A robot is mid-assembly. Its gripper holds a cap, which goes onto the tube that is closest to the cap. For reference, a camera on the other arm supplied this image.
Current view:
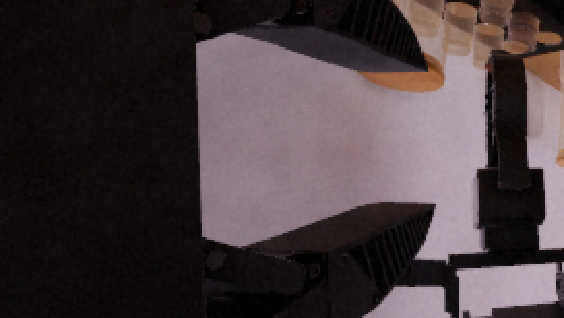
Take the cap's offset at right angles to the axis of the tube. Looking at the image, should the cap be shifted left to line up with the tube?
No
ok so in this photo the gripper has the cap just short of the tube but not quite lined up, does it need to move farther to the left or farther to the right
farther to the right
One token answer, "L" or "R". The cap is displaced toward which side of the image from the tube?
L
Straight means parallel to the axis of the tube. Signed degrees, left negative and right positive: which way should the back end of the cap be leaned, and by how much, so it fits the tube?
+11°
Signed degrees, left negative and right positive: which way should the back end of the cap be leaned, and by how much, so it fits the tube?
+11°
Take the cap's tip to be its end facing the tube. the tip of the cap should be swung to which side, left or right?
left
